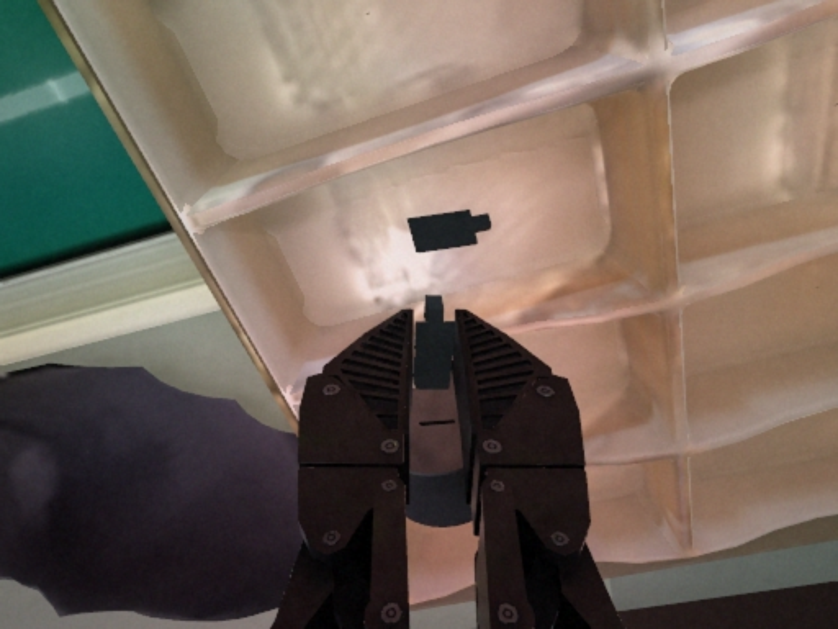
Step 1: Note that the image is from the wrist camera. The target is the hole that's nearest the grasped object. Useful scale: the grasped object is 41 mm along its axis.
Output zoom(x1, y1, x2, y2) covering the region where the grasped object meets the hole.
zoom(340, 270, 510, 440)
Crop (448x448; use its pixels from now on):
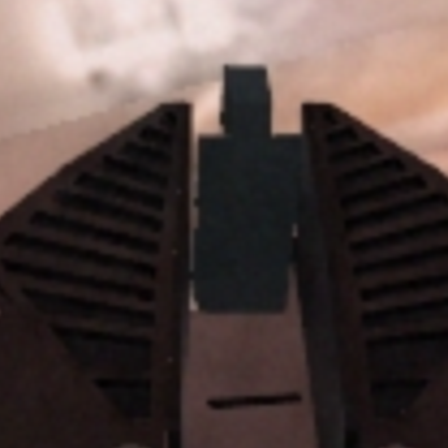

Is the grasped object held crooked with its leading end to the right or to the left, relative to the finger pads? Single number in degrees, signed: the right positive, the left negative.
-1

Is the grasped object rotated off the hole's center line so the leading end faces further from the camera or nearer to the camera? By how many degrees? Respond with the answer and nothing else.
further, 2°

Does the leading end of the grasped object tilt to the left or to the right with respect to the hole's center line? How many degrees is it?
left, 10°

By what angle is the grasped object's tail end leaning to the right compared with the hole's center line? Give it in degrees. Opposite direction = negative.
10

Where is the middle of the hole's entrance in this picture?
(254, 401)

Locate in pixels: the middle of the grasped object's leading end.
(240, 315)

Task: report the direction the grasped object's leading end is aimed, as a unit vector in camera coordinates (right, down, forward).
[-0.02, 0.85, 0.52]

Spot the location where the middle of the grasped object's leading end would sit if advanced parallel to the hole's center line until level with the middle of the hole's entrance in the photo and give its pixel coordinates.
(255, 400)
